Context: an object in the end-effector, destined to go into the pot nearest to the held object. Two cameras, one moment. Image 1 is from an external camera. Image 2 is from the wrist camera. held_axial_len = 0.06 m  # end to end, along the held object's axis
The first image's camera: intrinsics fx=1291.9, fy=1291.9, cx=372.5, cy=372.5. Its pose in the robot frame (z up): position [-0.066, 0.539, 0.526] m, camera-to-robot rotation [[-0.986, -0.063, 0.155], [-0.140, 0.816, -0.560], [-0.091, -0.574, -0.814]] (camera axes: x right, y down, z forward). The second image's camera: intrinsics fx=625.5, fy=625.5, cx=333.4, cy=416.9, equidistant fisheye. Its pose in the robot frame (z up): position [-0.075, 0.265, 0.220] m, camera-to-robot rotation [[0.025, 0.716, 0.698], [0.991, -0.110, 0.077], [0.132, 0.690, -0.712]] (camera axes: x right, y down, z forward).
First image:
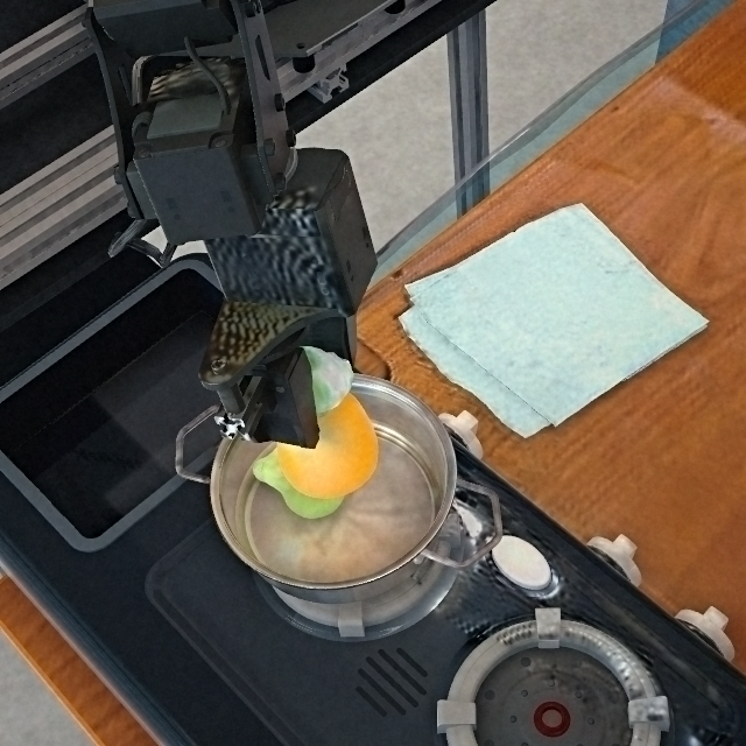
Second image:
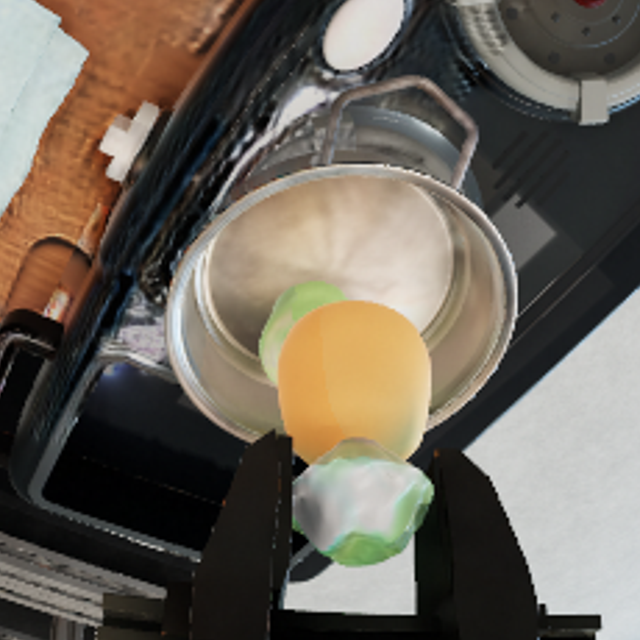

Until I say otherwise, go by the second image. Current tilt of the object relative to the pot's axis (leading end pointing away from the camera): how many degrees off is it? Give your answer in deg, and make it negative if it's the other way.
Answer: -3
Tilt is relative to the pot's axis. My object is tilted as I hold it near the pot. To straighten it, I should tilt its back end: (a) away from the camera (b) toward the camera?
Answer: b
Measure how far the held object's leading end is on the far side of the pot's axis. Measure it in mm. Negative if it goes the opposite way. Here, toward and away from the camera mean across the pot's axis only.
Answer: -1.0
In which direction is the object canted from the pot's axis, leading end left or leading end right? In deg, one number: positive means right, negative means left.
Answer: 8
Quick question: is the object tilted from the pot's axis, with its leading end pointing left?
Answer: no
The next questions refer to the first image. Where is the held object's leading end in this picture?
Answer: x=331, y=463
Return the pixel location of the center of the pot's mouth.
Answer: x=332, y=475
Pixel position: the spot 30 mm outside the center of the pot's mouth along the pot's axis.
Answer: x=323, y=435
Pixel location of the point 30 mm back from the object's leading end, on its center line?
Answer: x=318, y=413
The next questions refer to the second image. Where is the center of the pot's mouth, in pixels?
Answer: x=347, y=333
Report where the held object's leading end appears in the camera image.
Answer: x=353, y=351
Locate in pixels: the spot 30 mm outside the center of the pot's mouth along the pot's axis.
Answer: x=366, y=407
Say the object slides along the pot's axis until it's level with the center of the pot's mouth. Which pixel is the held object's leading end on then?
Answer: x=348, y=330
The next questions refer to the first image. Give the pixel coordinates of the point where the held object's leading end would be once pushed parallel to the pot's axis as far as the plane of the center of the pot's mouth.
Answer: x=334, y=475
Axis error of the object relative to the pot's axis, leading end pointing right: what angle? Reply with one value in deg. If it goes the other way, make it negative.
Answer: 1
